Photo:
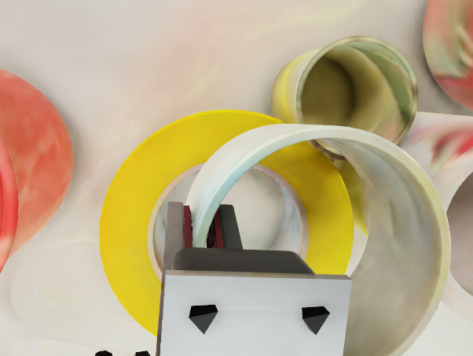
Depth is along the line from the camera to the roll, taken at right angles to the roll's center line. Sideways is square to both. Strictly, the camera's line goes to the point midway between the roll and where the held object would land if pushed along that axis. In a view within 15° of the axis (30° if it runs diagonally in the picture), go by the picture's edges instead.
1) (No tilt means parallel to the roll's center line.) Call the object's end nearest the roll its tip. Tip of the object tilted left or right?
Left
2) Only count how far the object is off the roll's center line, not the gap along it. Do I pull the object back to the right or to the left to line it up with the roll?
left
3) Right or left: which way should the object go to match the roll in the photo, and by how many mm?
Left, 27.1 mm
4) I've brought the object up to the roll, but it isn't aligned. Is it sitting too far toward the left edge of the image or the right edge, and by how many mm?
The right edge, 27.1 mm
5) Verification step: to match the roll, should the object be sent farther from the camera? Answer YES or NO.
YES
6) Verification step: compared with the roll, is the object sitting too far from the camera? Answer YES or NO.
NO
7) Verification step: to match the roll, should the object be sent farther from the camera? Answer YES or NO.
YES
